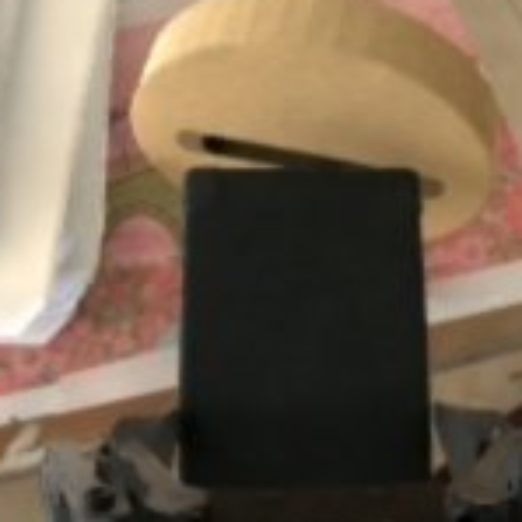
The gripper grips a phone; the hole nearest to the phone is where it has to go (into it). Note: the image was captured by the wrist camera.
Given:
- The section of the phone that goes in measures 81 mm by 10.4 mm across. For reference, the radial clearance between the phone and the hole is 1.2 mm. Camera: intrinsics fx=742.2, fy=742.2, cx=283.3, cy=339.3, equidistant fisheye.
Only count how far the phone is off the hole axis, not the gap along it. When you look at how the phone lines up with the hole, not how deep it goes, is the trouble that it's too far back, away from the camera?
No

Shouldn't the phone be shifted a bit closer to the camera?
No

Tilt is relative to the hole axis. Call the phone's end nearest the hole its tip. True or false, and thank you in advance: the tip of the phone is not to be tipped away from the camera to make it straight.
False

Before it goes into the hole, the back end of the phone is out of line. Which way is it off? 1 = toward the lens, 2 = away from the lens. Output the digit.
2

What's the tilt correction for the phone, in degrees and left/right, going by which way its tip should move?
13.1° right
